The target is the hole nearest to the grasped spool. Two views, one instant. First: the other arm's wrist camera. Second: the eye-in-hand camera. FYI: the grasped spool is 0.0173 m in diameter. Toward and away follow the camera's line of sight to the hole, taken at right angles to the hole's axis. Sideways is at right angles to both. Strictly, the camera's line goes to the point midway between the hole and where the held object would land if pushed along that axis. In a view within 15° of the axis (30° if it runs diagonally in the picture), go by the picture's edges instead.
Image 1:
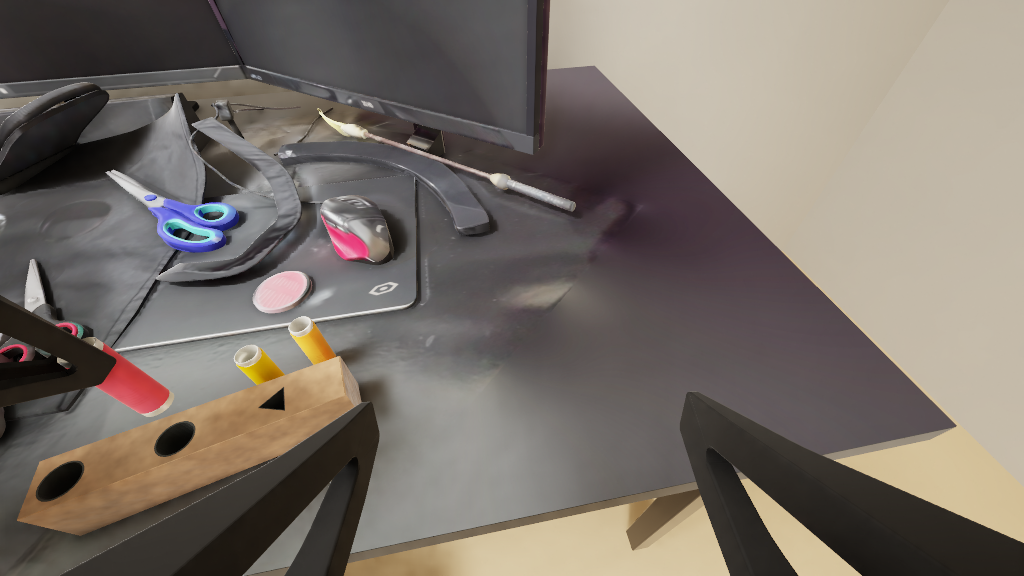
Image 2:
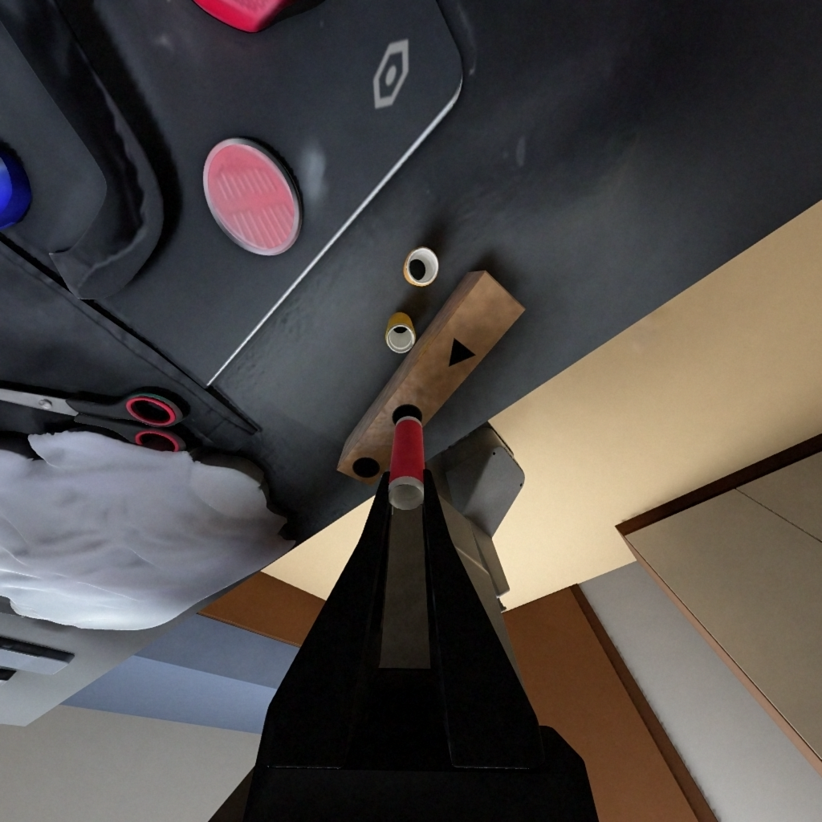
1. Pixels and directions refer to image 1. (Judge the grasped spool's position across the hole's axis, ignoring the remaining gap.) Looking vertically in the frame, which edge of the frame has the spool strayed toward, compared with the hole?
The top edge
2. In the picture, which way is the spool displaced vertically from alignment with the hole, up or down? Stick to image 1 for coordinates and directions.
Up
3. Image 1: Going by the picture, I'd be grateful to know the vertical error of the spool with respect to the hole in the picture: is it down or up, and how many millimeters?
Up, 10.4 mm
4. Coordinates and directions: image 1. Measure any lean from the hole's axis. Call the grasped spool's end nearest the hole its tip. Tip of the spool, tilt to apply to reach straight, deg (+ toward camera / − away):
-3.2°
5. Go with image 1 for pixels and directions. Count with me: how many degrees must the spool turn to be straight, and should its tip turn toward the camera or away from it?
3.2 degrees, away from the camera.
